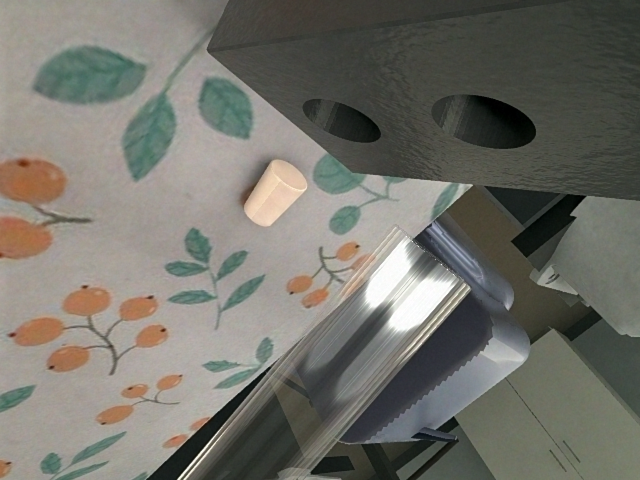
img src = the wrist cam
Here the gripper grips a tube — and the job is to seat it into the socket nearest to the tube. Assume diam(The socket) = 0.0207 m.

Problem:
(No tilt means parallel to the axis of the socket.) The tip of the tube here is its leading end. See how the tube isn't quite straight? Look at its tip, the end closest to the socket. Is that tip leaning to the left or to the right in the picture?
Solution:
Right
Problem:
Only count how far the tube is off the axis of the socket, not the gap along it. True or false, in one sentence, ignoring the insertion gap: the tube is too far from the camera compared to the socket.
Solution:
True, it is too far from the camera.
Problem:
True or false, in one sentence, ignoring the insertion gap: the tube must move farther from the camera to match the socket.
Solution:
False, it must not move farther from the camera.
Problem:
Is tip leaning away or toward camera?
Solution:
toward
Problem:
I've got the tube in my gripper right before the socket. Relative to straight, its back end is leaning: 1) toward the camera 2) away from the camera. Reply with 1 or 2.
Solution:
2
